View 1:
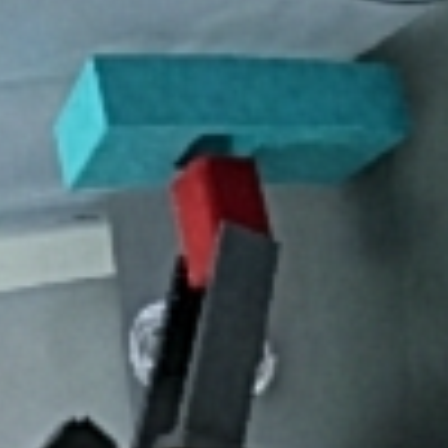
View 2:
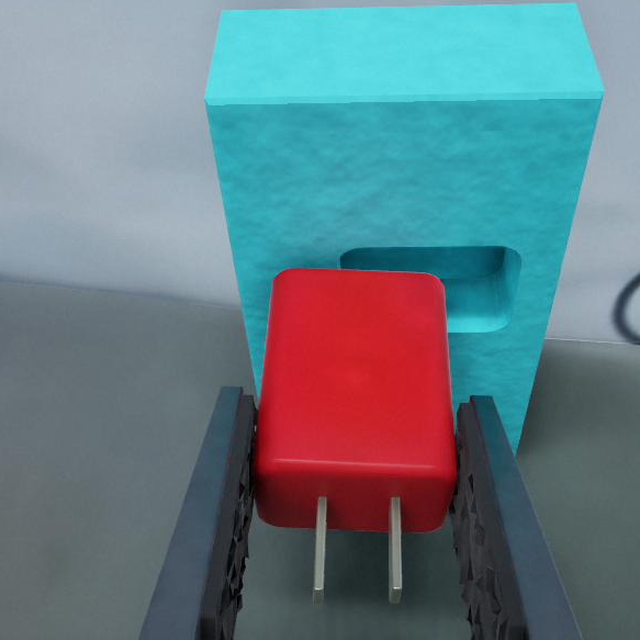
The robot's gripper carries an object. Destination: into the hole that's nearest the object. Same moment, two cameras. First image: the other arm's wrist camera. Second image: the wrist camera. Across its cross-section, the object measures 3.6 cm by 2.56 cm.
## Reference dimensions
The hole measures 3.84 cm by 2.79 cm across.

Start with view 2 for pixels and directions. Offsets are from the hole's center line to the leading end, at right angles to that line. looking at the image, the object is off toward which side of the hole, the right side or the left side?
the left side
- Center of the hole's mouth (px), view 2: (427, 292)
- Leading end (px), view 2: (356, 305)
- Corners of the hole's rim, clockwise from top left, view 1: (199, 133), (271, 133), (235, 168), (169, 169)
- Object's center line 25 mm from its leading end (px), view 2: (354, 403)
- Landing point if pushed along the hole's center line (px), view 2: (356, 298)
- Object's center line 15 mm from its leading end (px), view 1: (219, 203)
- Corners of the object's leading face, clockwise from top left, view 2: (272, 263), (446, 269), (432, 343), (276, 337)
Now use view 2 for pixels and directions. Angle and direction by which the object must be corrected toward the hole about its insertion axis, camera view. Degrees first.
3° counterclockwise
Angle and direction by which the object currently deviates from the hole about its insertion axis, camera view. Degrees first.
3° clockwise
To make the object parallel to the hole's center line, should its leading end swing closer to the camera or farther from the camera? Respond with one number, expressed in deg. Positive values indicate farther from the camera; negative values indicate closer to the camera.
1
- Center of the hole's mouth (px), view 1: (218, 151)
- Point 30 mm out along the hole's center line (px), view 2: (435, 409)
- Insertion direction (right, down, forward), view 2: [0.02, -0.75, 0.66]
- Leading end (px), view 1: (211, 169)
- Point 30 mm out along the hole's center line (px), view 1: (233, 222)
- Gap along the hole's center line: 2 mm
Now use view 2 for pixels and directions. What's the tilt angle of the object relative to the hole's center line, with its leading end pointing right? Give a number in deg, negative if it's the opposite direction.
1
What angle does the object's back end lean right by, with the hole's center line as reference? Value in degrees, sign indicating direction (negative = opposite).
-1
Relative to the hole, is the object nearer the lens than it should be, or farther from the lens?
Farther
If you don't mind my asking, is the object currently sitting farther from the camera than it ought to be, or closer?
farther
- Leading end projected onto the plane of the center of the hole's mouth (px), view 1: (210, 164)
